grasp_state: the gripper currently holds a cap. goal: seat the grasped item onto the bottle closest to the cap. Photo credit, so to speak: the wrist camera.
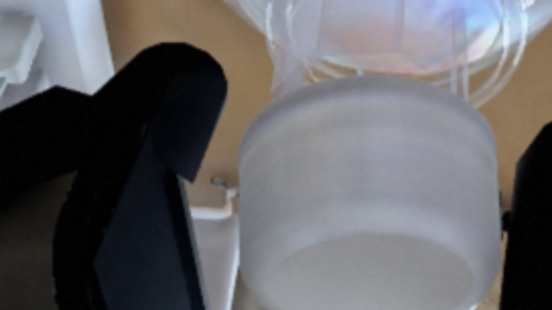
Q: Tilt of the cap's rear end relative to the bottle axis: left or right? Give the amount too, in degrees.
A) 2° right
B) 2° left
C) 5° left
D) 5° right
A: D
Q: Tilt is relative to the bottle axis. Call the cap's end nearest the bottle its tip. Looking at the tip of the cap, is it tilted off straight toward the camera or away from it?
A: Toward
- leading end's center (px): (367, 153)
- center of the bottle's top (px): (369, 118)
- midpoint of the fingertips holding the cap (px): (367, 181)
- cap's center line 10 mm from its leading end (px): (369, 227)
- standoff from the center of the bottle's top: 0.6 cm
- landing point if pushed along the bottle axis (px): (370, 118)
